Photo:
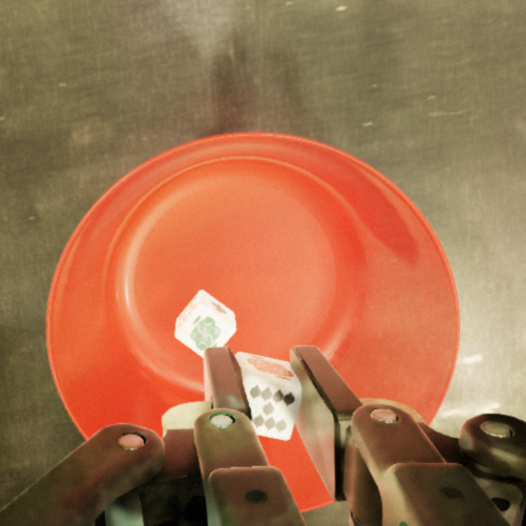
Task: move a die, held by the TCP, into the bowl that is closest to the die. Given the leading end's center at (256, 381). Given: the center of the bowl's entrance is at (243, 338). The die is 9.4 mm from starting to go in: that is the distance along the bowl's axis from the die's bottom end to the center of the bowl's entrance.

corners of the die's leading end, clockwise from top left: (235, 349), (291, 361), (277, 413), (221, 401)
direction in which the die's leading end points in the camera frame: [0.01, -0.19, 0.98]
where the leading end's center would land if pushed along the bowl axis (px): (253, 366)
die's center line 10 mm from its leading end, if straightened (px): (259, 399)

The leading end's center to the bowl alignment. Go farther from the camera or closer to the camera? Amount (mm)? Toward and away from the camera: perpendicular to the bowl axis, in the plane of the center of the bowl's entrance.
9.2 mm closer

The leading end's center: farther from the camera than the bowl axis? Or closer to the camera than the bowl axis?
farther

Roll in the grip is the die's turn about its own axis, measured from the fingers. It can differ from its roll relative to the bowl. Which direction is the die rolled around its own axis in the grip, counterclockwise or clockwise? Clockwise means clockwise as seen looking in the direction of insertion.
clockwise

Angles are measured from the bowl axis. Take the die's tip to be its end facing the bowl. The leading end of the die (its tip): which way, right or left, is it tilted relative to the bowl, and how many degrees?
Left, 6.1°

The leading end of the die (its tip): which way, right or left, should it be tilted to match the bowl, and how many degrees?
Right, 6.1°
